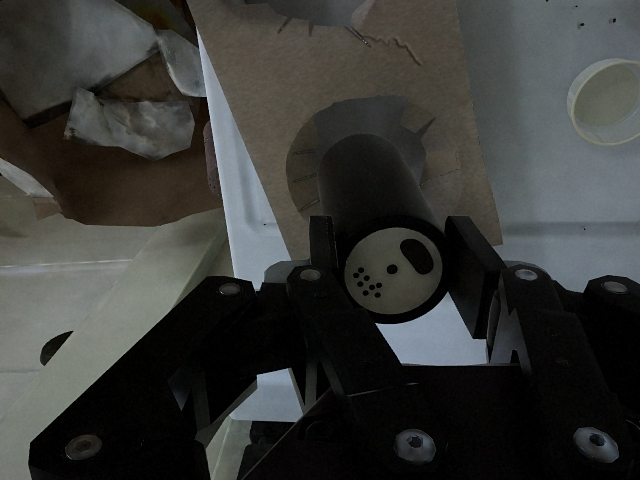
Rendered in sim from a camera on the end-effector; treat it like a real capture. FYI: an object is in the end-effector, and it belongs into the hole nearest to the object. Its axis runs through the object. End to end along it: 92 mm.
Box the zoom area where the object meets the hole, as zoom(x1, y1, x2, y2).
zoom(190, 10, 550, 370)
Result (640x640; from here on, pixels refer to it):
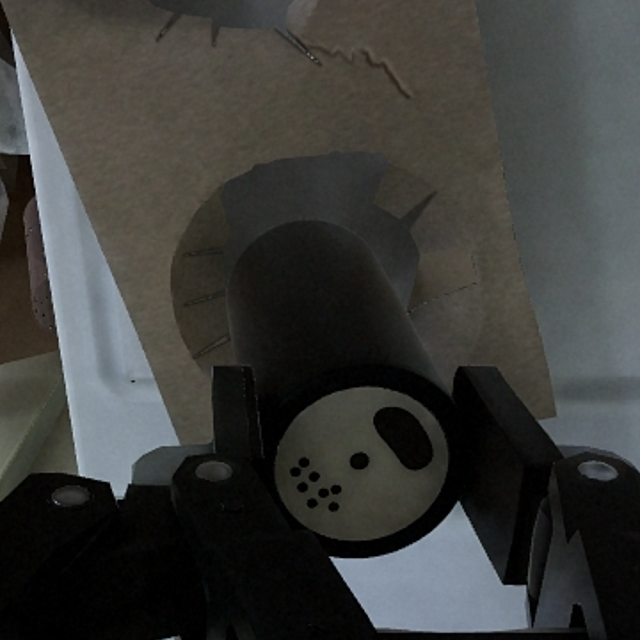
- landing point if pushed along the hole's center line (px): [307, 277]

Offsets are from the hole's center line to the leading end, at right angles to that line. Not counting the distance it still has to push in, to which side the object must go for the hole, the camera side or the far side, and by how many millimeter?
To the far side, 5 mm.
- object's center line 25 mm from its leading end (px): [316, 330]
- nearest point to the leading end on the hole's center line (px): [324, 316]
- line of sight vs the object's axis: 19 degrees

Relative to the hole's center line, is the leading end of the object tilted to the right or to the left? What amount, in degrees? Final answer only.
8 degrees left

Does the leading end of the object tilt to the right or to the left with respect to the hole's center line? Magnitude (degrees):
8 degrees left
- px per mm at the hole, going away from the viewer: 3.5
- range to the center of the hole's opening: 26.1 cm
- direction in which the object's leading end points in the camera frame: [-0.03, -0.42, 0.91]
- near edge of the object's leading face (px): [311, 217]
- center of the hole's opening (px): [325, 297]
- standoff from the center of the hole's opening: 13 mm
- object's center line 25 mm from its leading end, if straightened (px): [300, 338]

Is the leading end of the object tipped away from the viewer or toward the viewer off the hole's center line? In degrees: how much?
5 degrees away

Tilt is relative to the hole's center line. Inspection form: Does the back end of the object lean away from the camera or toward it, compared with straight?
The back end leans 5° toward the camera.
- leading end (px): [305, 296]
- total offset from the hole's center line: 7 mm
